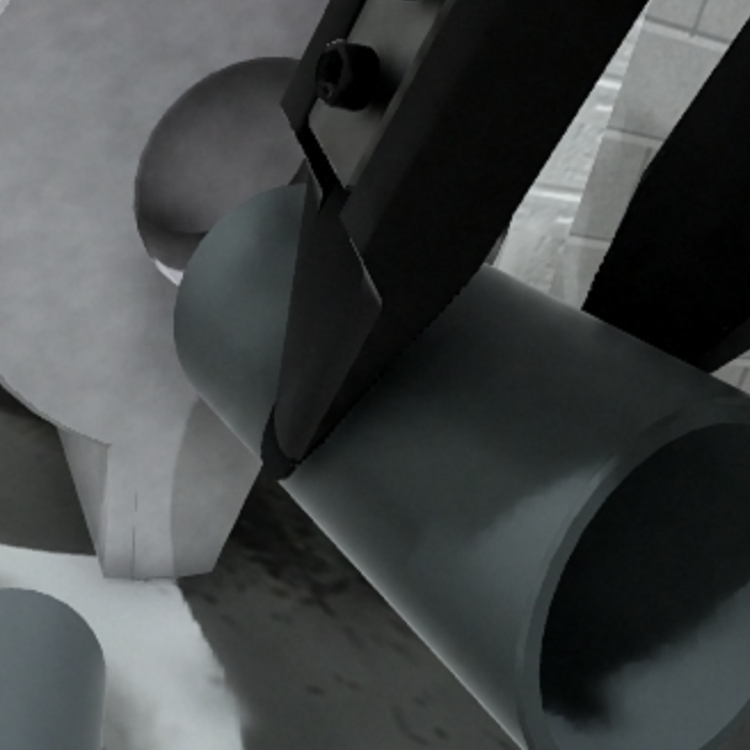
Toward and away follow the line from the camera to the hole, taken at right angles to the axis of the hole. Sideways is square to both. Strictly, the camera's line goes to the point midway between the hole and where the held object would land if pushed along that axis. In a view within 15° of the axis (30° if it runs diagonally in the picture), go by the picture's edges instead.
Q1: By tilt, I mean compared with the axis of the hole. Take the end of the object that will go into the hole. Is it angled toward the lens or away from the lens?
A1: Away from the lens

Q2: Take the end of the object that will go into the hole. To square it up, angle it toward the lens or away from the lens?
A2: Toward the lens

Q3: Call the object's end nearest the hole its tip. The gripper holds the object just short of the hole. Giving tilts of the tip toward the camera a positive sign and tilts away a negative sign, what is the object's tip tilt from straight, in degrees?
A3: -2°

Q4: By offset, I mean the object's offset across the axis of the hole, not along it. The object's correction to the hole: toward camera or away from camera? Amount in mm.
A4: Toward camera, 12.1 mm.

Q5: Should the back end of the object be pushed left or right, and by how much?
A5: Left, 8°

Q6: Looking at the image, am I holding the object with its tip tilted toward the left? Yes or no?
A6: Yes
